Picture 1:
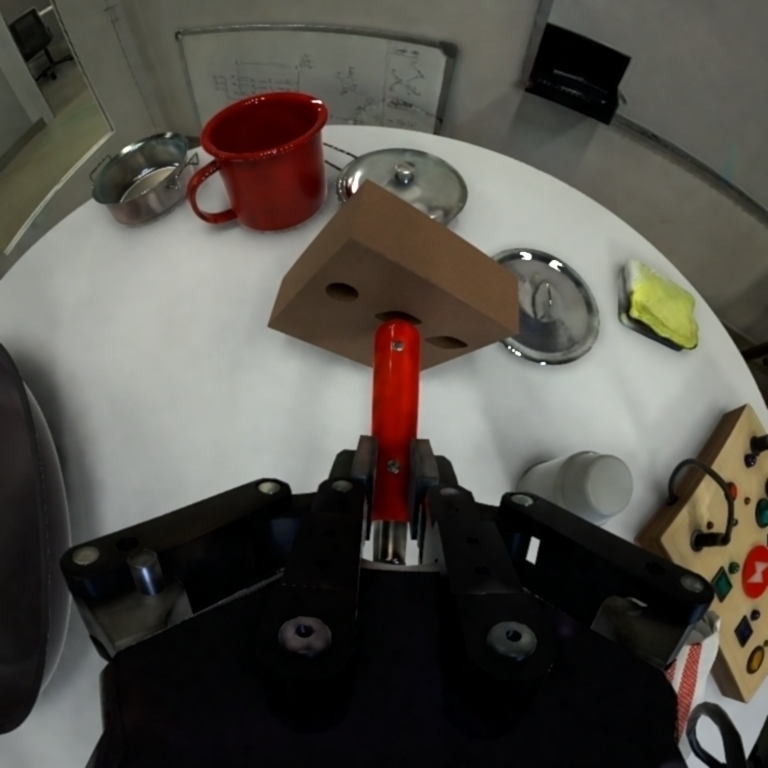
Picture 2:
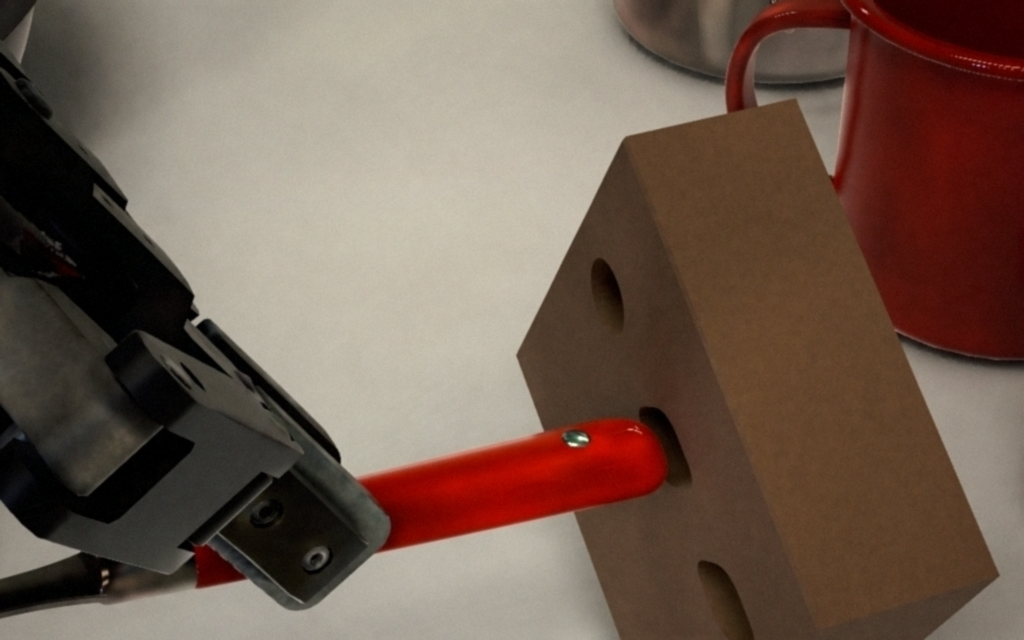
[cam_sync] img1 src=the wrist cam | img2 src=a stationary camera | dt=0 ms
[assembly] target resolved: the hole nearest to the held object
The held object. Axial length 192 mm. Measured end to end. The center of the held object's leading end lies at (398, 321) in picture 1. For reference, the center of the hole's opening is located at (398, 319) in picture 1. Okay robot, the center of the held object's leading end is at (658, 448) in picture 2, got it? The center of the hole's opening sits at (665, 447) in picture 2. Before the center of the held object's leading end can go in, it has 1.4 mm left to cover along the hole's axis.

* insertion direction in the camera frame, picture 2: [0.93, -0.23, 0.30]
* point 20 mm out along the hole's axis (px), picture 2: (557, 476)
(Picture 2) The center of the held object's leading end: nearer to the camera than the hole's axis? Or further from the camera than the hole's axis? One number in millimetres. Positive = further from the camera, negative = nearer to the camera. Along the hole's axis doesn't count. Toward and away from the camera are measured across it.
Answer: 0
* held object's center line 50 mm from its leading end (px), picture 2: (393, 513)
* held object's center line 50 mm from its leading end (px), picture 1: (394, 427)
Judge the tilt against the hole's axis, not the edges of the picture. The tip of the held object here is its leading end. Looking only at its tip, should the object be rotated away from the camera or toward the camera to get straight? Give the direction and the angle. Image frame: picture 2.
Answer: Toward the camera, 8.4°
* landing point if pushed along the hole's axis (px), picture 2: (665, 446)
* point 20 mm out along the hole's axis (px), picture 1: (392, 359)
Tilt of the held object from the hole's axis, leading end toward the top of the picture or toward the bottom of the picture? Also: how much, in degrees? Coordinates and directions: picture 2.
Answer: down, 1.1°
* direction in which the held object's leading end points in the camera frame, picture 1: [0.05, -0.89, 0.45]
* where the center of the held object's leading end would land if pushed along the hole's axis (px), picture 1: (398, 318)
